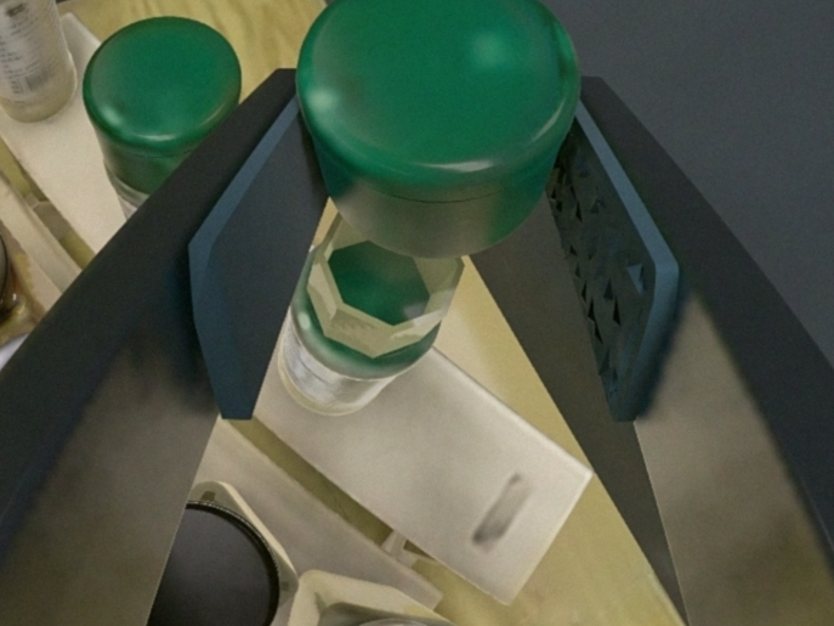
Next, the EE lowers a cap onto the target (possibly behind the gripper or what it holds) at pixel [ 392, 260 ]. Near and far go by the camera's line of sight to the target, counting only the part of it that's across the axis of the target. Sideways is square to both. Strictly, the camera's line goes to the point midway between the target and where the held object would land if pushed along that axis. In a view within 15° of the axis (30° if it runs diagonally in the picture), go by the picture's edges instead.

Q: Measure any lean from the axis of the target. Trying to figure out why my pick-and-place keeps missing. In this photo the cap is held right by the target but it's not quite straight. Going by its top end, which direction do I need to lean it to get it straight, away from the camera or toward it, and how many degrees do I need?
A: Away from the camera, 7°

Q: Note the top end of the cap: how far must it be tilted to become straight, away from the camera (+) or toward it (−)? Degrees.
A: 7°

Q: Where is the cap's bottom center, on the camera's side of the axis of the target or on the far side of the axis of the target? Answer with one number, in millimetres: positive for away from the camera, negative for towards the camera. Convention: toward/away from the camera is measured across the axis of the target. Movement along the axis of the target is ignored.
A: +5

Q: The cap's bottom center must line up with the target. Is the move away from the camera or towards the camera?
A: Towards

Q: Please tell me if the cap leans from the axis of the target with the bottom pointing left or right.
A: Right

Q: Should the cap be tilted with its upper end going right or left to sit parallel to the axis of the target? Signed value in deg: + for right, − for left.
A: +13
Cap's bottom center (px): (435, 154)
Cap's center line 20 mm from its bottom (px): (438, 69)
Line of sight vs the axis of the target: 25°
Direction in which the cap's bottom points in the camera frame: [-0.03, 0.49, 0.87]

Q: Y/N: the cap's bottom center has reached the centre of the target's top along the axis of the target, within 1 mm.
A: No
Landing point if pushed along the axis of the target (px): (392, 235)
